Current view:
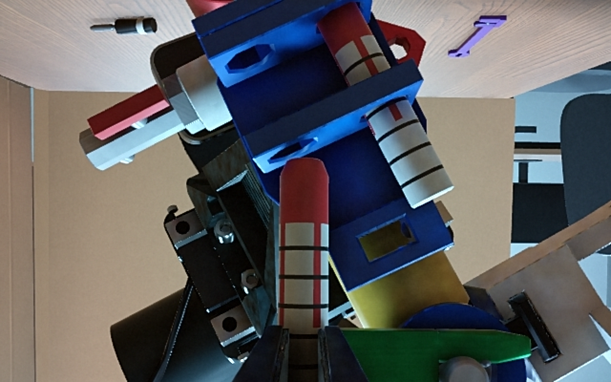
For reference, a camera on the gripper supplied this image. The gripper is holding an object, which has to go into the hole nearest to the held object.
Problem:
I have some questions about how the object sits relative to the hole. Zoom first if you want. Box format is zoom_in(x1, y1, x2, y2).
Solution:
zoom_in(170, 30, 490, 350)
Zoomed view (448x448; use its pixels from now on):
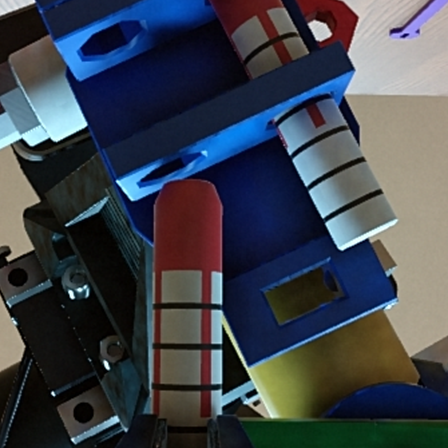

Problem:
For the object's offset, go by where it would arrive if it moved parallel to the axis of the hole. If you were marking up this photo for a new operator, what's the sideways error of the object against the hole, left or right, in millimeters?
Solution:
Right, 1 mm

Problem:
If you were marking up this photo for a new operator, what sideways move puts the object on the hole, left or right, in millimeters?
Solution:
Left, 1 mm

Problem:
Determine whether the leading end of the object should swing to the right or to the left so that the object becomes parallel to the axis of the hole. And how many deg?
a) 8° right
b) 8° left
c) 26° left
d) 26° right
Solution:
c

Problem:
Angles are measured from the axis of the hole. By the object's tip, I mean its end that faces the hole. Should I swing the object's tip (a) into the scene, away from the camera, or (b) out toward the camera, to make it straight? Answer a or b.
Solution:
b

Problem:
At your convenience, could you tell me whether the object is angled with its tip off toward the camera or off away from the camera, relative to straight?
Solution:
Away

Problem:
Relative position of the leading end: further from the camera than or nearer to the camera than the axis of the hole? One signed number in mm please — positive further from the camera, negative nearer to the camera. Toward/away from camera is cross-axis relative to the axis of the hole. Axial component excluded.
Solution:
-6
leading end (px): (188, 183)
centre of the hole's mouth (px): (172, 169)
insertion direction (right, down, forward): [-0.43, -0.89, 0.13]
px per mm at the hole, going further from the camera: 1.5
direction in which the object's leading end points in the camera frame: [0.01, -0.99, 0.15]
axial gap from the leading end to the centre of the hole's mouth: 4 mm
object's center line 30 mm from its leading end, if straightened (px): (288, 391)
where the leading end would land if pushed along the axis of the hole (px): (175, 156)
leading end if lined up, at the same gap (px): (184, 194)
